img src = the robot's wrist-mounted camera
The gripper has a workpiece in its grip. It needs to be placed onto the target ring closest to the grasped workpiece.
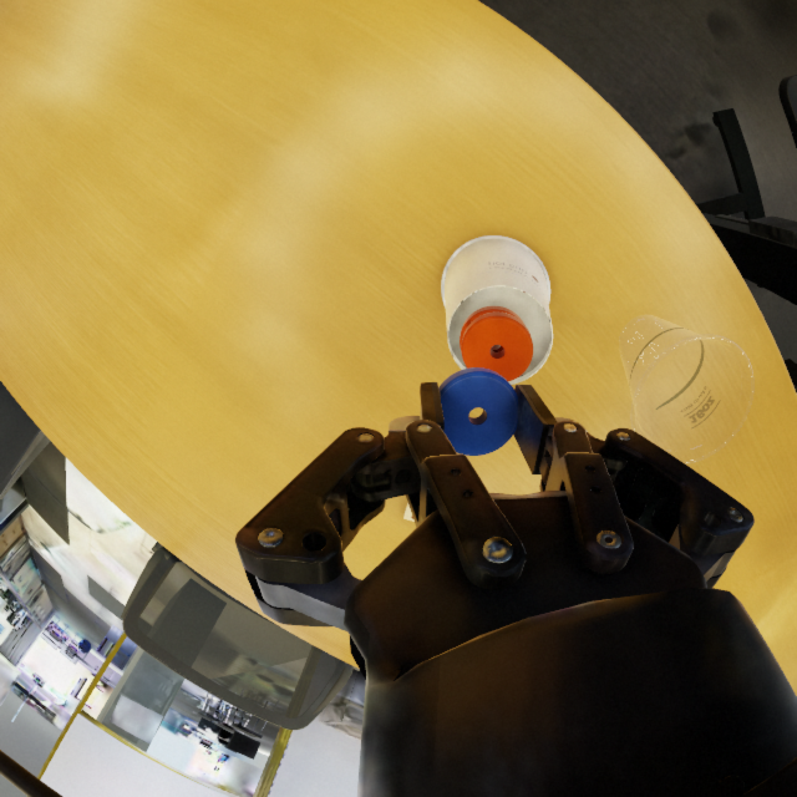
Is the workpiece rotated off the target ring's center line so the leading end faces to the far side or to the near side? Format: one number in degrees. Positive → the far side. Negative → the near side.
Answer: +11
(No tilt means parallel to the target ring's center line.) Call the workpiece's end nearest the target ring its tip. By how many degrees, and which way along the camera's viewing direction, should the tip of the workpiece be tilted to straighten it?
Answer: 11° toward the camera
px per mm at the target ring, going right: 1.9
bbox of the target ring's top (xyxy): [461, 317, 533, 384]
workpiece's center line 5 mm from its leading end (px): (475, 412)
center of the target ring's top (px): (497, 351)
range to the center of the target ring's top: 20.7 cm
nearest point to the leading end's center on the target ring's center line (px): (499, 388)
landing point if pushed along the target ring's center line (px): (476, 369)
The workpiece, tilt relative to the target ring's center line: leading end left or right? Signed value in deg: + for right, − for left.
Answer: -12
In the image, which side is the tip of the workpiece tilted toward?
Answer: Left
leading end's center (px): (474, 408)
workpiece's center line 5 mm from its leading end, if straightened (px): (473, 414)
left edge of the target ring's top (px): (461, 351)
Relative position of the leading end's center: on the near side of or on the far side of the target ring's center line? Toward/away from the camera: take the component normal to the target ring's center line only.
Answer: far side
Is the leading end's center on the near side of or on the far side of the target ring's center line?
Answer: far side
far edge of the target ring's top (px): (496, 384)
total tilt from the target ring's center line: 16 degrees
